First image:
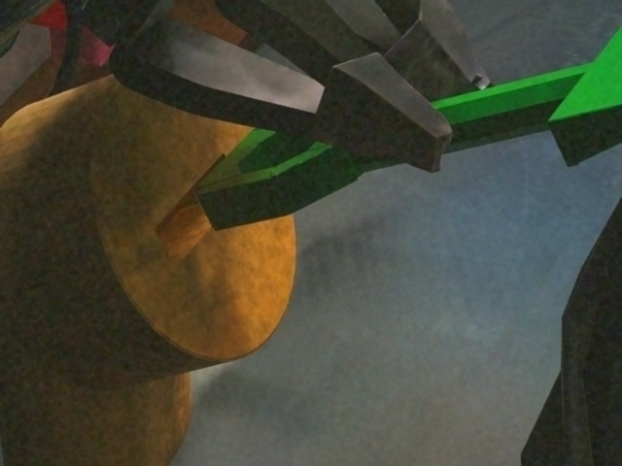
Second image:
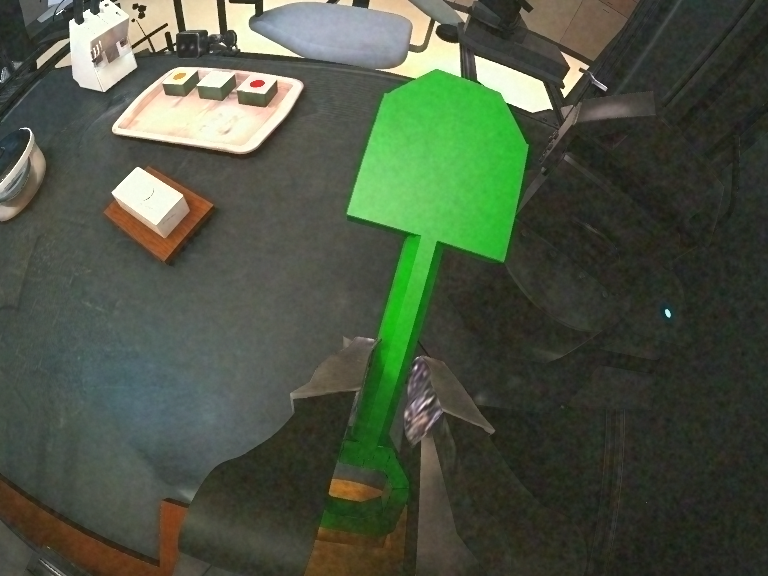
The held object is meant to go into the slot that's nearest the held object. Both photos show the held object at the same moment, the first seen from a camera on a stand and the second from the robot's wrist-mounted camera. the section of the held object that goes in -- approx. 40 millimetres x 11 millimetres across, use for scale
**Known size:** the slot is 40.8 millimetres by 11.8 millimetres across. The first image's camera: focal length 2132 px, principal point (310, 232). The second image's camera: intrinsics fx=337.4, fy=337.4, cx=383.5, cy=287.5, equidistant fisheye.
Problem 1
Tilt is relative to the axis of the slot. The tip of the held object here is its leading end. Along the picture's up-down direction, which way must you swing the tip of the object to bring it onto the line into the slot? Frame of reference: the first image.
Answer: Downward

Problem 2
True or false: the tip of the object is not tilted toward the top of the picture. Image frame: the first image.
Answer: False

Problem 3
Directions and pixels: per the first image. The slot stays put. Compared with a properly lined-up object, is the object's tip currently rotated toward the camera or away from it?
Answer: The tip is rotated 2° away from the camera.

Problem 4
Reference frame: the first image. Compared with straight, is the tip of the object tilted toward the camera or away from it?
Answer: The tip is tilted 2° away from the camera.

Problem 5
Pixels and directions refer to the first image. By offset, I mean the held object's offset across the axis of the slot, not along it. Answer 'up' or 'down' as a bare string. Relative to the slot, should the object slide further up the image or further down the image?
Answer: down

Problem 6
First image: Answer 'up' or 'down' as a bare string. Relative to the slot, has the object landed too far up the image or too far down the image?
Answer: up

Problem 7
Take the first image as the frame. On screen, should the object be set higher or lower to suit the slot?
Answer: lower
